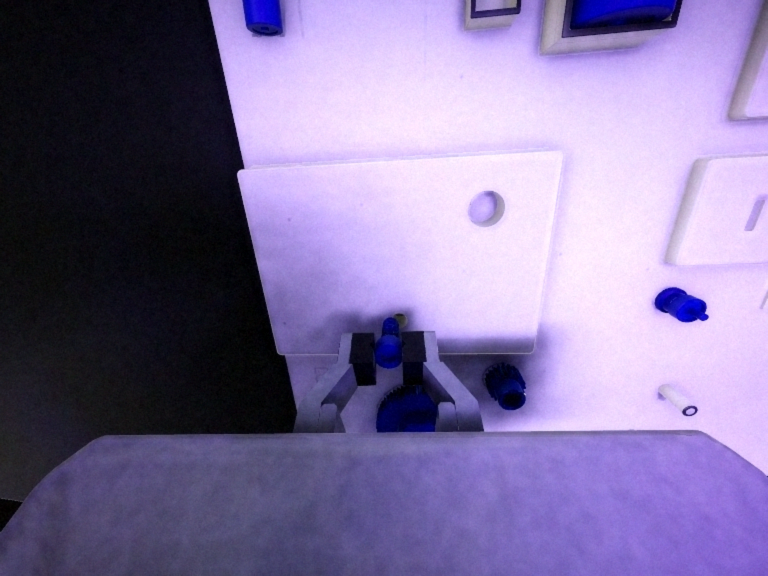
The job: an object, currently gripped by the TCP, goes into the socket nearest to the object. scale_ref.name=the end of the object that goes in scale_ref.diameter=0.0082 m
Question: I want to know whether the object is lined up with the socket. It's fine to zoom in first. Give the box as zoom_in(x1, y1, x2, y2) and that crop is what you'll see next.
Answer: zoom_in(330, 280, 430, 380)
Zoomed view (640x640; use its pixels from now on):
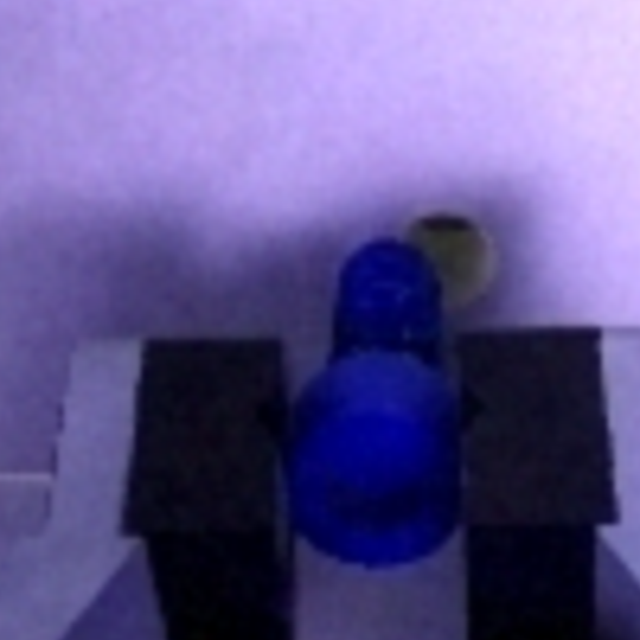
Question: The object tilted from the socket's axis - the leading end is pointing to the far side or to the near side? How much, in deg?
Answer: 0°
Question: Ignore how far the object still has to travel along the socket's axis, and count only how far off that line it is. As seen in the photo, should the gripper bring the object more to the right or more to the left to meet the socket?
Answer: It should bring it more to the right.
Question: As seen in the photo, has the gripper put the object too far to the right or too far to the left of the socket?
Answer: It has put it too far to the left.
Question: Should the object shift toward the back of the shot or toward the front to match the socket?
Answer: Toward the back
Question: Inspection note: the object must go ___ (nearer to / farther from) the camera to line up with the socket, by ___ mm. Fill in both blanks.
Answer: Farther from, 4 mm
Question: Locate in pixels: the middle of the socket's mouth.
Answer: x=443, y=262
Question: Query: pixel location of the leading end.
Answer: x=389, y=283
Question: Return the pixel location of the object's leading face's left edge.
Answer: x=338, y=280
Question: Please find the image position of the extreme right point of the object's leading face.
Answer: x=440, y=287
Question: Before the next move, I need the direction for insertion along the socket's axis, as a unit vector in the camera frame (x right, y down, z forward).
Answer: [0.07, -0.39, 0.92]
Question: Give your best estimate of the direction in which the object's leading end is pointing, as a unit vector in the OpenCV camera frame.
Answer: [0.05, -0.39, 0.92]
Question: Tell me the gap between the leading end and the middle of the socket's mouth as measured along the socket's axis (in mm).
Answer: 11 mm
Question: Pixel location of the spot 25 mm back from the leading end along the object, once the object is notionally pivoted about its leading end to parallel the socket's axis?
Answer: x=371, y=462
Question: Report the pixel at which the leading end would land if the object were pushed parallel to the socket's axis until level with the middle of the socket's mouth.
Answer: x=396, y=218
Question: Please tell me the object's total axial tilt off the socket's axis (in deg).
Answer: 1°
